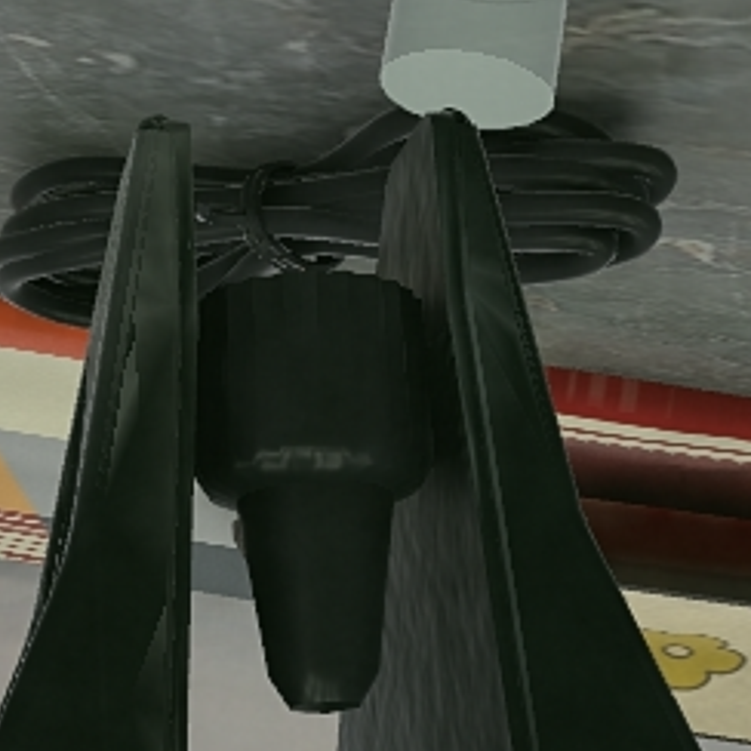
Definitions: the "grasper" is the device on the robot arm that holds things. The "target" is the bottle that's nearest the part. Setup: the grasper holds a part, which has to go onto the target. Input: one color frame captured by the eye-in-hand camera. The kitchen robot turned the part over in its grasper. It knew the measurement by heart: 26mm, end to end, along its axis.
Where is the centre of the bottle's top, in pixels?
(467, 91)
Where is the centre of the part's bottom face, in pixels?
(305, 311)
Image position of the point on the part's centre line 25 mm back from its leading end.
(325, 698)
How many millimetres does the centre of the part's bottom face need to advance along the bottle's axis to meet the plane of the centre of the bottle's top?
16 mm
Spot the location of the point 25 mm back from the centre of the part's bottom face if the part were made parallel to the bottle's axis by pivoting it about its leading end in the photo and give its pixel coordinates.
(238, 696)
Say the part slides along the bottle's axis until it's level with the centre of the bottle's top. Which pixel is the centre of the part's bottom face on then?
(343, 92)
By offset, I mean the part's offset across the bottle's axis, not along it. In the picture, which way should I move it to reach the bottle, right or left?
right
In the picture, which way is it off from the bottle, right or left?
left
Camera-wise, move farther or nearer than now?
Nearer
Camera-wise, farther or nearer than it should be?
Farther
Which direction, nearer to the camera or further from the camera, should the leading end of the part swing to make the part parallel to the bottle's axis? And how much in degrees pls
Nearer, 2.2 deg
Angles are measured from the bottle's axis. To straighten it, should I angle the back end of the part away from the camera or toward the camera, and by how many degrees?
Away from the camera, 2.2 degrees
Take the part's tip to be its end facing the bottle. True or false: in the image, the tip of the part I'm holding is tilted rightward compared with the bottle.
False
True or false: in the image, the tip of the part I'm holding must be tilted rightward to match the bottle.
True
